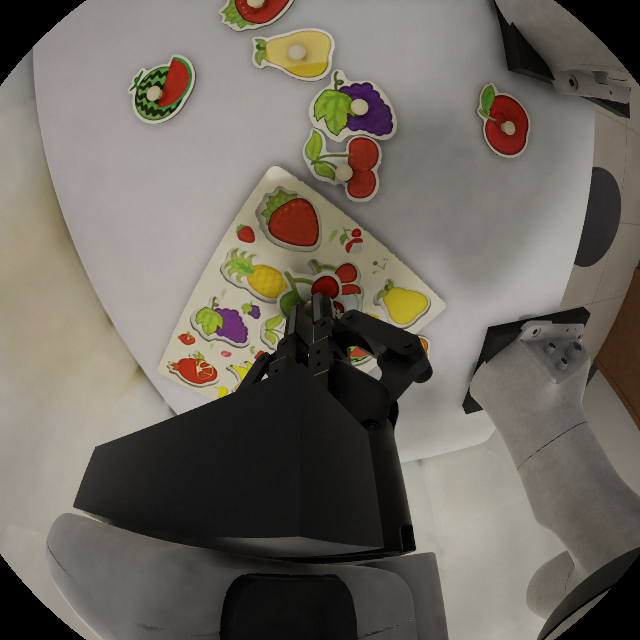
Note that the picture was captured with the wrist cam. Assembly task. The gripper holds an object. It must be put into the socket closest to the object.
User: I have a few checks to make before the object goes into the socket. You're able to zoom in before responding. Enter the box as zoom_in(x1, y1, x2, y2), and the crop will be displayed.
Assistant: zoom_in(230, 180, 420, 370)
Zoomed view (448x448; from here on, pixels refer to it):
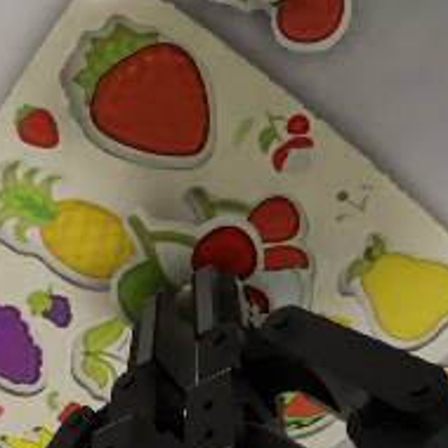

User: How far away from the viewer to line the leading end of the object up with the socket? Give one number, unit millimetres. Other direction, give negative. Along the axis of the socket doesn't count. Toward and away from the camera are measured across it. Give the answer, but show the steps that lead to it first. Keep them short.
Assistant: Leading end at [194, 297], socket at [245, 264]
Gap along the axis ≈ 35.2 mm
Pushed straight in, it lands at [193, 247]
Its miss has a component of 22.0 px toward the viewer
Scale that way ≈ 2.18 px/mm
Offset = 22.0 / 2.18 = 10.1 mm
Answer: 10.1

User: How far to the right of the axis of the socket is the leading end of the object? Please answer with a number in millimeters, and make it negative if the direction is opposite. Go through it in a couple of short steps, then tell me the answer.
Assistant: Leading end at [194, 297], socket at [245, 264]
Gap along the axis ≈ 35.2 mm
Pushed straight in, it lands at [193, 247]
Its miss has a component of 50.7 px to the left
Scale that way ≈ 2.53 px/mm
Offset = 50.7 / 2.53 = 20.0 mm
Answer: -20.0

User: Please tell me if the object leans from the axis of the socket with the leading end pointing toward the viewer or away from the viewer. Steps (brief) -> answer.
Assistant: Leading end at [194, 297]
10 mm back along its center line: [193, 312]
If it were straight, that would be at [194, 313]
The difference has a component of 1.6 px toward the viewer
At about 2.46 px/mm, that's 1.6 / 2.46 = 0.7 mm
Its back end leans asin(0.7 / 10) = 4° that way, so its leading end points away from the viewer
Answer: Away

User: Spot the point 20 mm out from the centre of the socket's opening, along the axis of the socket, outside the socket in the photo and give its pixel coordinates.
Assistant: [249, 291]

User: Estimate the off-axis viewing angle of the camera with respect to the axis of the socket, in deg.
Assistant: 31°
